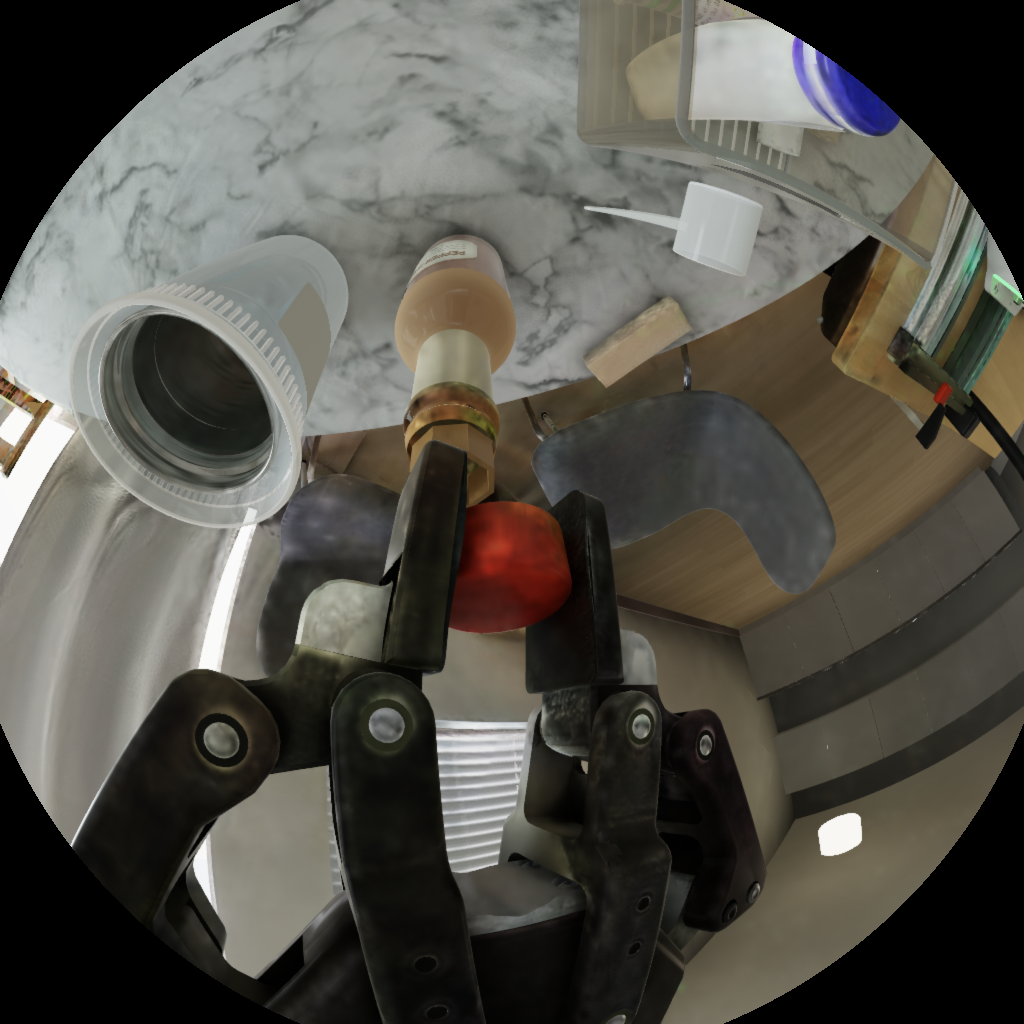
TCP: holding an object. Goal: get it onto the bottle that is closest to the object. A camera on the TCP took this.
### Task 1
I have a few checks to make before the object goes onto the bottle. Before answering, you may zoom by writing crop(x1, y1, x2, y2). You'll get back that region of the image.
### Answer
crop(380, 370, 690, 680)
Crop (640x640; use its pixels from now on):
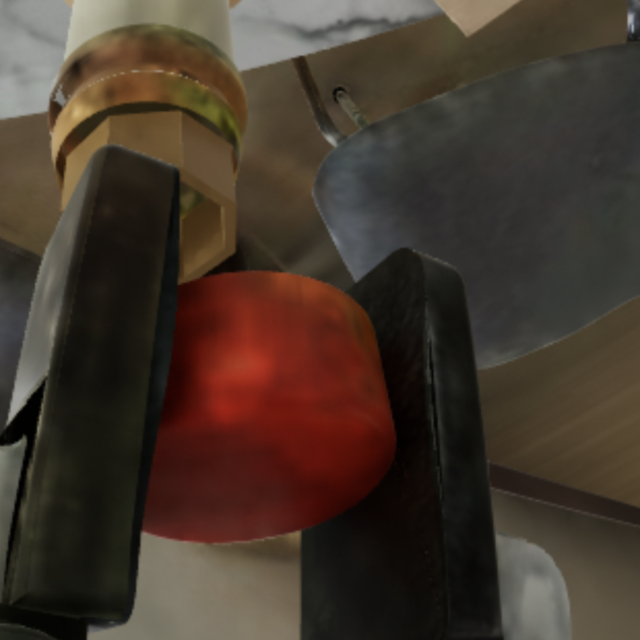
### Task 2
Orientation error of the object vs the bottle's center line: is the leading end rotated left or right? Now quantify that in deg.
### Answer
Left, 2°
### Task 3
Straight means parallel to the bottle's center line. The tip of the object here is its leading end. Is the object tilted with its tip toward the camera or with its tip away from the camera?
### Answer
It's tilted 7° with its tip away from the camera.
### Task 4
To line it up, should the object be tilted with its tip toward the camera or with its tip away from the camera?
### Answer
Tilt it 7° with its tip toward the camera.
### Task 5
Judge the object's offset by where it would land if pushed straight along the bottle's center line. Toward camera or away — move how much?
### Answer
5.0 mm away from the camera.
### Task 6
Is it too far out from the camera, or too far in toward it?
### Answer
Too far in toward the camera, 5.0 mm.
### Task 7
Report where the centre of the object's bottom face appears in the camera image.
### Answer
(237, 362)
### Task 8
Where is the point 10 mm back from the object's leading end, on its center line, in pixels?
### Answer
(250, 451)
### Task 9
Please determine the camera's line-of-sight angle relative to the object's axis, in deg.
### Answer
50°
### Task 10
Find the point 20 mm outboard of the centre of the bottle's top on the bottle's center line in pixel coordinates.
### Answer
(152, 382)
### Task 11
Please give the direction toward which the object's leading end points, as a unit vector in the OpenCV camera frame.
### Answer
[-0.14, -0.70, 0.70]
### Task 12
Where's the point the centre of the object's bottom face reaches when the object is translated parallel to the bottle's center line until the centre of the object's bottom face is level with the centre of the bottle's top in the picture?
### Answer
(223, 199)
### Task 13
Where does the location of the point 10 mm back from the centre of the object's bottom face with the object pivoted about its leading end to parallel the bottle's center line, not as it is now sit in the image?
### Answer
(246, 459)
